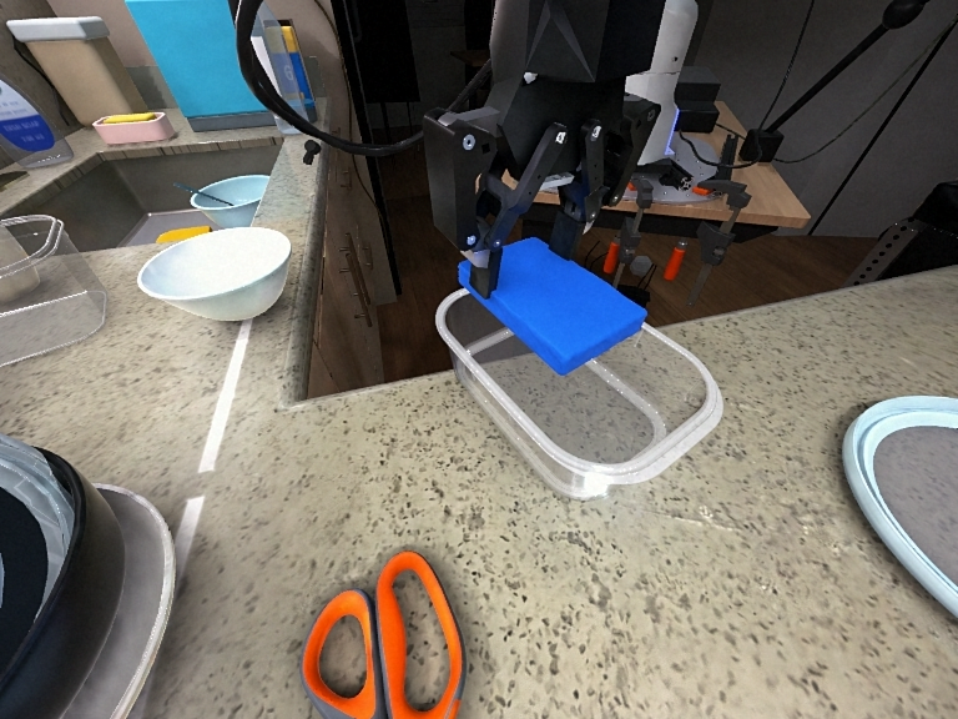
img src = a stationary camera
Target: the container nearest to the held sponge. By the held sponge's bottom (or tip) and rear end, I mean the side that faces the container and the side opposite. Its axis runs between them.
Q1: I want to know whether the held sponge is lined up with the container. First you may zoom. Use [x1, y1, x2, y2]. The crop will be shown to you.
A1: [310, 180, 810, 680]
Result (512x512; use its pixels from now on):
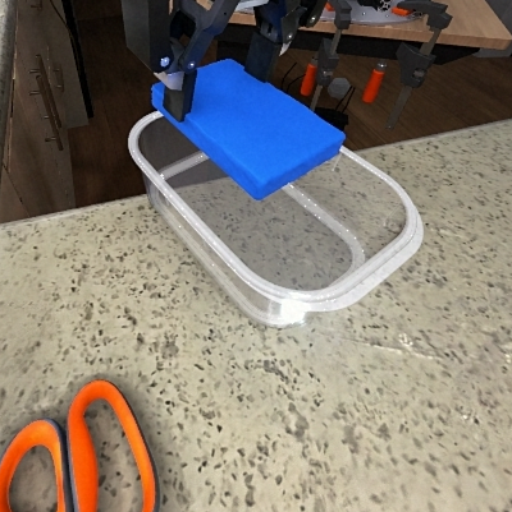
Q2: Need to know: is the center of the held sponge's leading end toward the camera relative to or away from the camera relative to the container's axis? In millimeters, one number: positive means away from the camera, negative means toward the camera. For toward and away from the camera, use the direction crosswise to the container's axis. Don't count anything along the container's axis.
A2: 18.4
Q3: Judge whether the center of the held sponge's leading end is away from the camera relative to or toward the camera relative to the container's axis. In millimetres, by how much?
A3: away, 18.4 mm
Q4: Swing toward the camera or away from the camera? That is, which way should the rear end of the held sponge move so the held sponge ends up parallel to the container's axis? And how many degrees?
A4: 0°
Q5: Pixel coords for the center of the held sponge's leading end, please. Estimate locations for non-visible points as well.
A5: (238, 128)
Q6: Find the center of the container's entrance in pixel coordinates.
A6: (258, 165)
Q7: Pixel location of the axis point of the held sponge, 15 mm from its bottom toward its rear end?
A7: (242, 109)
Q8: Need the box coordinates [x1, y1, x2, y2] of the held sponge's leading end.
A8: [149, 76, 341, 203]
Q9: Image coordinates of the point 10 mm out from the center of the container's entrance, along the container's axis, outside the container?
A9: (260, 154)
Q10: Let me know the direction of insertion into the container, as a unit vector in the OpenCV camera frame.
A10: [0.02, 0.70, 0.72]
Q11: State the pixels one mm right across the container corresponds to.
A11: 1.5
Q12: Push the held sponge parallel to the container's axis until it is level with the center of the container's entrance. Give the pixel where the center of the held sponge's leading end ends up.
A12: (236, 144)
